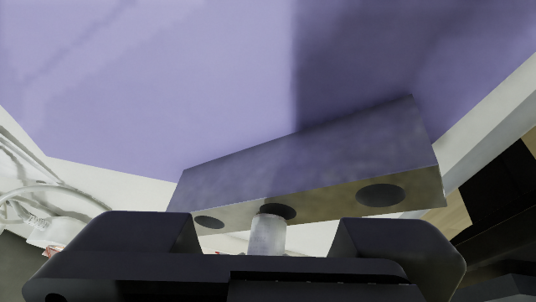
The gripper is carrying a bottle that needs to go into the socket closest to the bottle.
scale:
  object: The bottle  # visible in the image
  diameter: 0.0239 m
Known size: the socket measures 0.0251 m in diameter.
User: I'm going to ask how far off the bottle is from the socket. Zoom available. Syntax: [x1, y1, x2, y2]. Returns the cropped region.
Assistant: [200, 170, 300, 270]
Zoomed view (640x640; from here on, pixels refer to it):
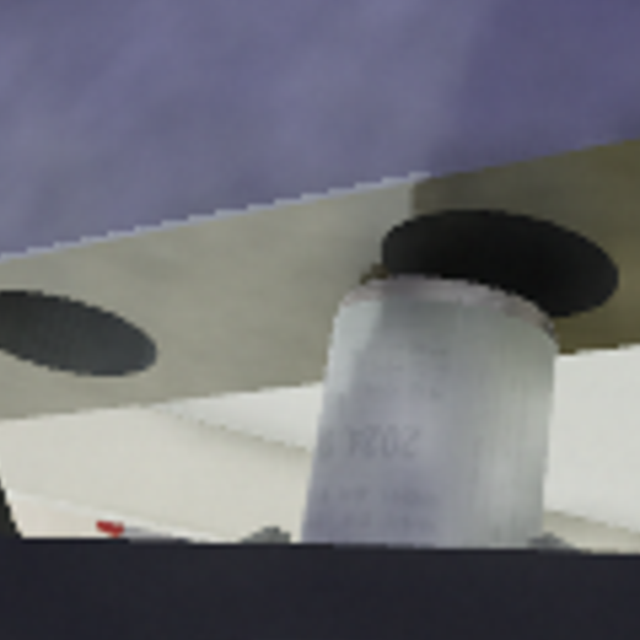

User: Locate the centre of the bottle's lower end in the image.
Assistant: (449, 309)

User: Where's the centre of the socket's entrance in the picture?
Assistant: (498, 267)

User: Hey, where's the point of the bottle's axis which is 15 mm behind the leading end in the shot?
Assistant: (430, 453)

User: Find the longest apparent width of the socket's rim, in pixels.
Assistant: 241

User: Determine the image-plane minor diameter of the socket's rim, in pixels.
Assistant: 106

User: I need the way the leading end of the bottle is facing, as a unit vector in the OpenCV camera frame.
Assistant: [0.13, -0.83, 0.54]

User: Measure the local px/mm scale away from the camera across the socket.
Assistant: 4.2

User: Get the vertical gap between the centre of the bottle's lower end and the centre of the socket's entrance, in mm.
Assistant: 2

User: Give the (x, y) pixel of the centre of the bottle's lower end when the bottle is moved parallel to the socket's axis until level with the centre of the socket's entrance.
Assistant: (451, 294)

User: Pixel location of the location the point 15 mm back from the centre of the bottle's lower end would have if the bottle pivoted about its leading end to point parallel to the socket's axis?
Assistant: (429, 448)

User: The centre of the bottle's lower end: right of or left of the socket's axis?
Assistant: Left

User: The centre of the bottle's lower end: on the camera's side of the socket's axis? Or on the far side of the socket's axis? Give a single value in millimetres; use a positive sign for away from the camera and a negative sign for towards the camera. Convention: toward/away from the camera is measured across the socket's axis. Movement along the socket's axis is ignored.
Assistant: 8

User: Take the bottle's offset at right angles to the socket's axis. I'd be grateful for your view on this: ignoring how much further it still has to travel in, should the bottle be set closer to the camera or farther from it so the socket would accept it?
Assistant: closer

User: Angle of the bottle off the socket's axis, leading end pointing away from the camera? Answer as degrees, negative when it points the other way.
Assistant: -6
